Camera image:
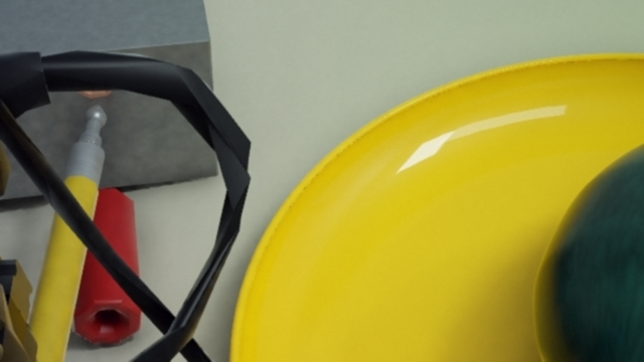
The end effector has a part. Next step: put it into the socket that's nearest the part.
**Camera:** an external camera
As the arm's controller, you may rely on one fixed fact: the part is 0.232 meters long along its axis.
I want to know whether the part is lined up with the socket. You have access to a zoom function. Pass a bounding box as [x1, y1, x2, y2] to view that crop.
[20, 40, 170, 190]
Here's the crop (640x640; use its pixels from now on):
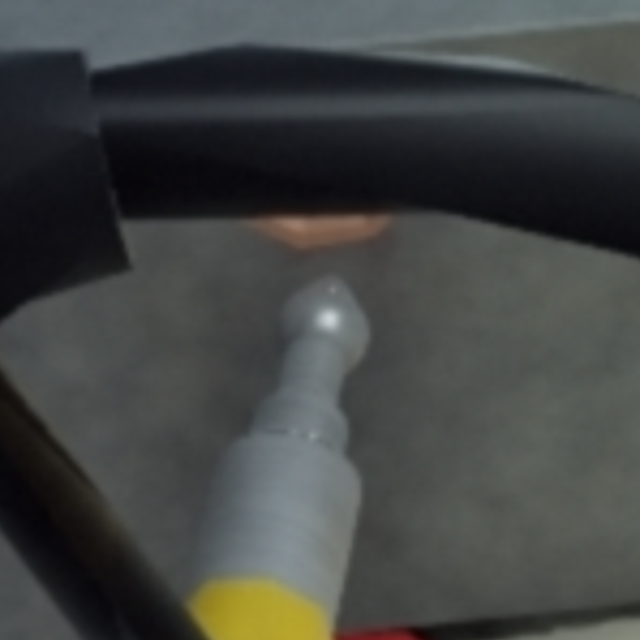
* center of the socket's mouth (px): [318, 172]
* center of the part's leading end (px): [331, 284]
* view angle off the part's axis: 45.1 degrees
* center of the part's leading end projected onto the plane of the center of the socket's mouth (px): [326, 201]
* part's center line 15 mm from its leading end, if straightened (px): [342, 441]
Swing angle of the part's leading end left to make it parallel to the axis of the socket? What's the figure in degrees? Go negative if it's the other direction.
11.3
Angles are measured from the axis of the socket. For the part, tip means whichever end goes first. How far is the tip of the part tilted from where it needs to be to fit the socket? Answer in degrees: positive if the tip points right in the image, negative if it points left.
+11.3°
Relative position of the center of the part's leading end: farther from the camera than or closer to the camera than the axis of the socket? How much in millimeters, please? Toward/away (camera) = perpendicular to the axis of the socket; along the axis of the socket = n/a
2.5 mm farther
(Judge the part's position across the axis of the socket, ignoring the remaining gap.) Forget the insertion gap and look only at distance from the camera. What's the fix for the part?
Move it toward the camera.
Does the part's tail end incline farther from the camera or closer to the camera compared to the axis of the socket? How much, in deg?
3.4 degrees farther
